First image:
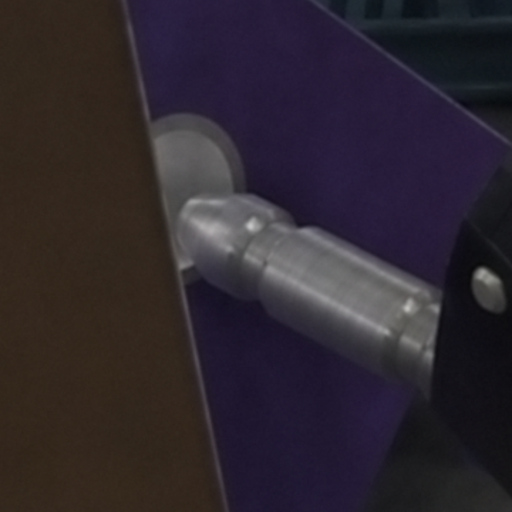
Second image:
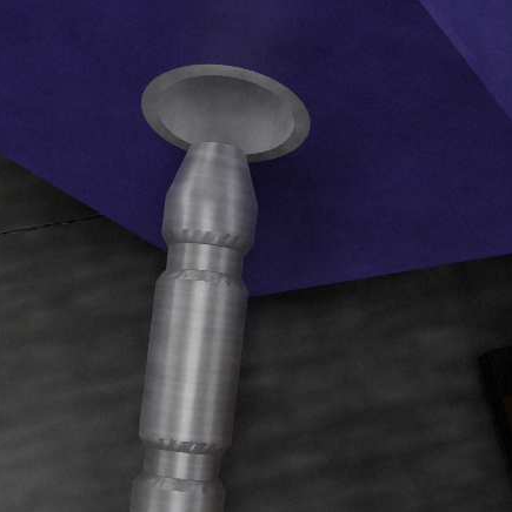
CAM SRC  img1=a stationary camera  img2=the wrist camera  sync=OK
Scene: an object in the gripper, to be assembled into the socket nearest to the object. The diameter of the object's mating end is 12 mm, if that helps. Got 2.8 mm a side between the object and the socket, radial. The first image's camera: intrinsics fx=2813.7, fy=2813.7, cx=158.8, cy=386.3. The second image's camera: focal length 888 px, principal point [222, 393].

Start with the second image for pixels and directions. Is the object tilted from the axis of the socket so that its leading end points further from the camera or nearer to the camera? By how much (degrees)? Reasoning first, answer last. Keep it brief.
If it were straight, the object would be seen about 60° from end-on
It's seen about 74° from end-on
Its rear end leans 74 - 60 = 14° further from the camera, so its leading end points nearer to the camera
Answer: Nearer, 14 degrees
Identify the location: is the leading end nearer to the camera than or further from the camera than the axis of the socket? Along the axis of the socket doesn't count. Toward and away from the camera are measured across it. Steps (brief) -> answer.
The second image: leading end at [218, 148], socket at [225, 117]
The first image: leading end at [195, 219], socket at [177, 200]
Let g be the gap along the axis, d the offset away from the second image's camera, and s the offset to the right in the second image
s ≈ -0.3 mm
In the second image it looks 3.9 mm out along the axis: 0.85 g + 0.53 d = 3.9
In the first image it looks 1.8 mm across the axis (down is positive): 0.86 d - 0.51 s = 1.8
Solving: g = 3.4 mm, d = 1.9 mm
Answer: Further
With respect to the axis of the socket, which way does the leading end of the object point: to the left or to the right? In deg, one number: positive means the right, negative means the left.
-2
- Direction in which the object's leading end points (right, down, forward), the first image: [-0.67, -0.39, 0.63]
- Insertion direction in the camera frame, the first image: [-0.60, -0.19, 0.77]
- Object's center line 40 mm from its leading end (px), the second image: [183, 455]
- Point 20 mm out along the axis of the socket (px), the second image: [202, 260]
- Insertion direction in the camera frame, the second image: [0.14, -0.96, 0.26]
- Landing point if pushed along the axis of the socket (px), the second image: [221, 125]
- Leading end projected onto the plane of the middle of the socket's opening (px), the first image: [178, 215]
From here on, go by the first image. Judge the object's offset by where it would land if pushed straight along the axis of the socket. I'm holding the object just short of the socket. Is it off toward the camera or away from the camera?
It's off away from the camera.
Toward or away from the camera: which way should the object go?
Toward the camera
